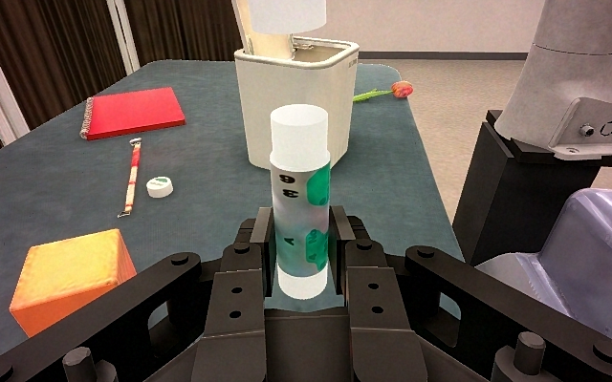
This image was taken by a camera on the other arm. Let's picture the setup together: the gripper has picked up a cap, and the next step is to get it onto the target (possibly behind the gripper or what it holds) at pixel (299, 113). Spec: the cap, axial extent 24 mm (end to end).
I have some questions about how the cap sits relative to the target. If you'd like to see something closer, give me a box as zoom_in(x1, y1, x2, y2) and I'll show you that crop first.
zoom_in(220, 0, 430, 210)
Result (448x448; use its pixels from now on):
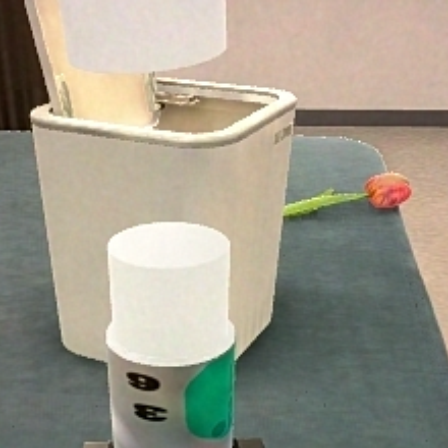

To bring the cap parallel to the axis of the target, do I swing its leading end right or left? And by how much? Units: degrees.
4° left

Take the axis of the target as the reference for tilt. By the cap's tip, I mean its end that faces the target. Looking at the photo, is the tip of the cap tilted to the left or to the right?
To the right.

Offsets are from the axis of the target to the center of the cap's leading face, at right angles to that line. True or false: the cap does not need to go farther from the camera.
True

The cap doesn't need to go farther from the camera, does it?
No, it doesn't.
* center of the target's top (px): (168, 242)
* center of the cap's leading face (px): (147, 52)
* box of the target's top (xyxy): [107, 220, 230, 267]
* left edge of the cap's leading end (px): (67, 59)
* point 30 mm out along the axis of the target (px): (165, 43)
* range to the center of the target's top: 12.8 cm

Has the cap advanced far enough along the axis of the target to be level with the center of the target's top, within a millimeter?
no
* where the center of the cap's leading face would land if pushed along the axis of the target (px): (152, 235)
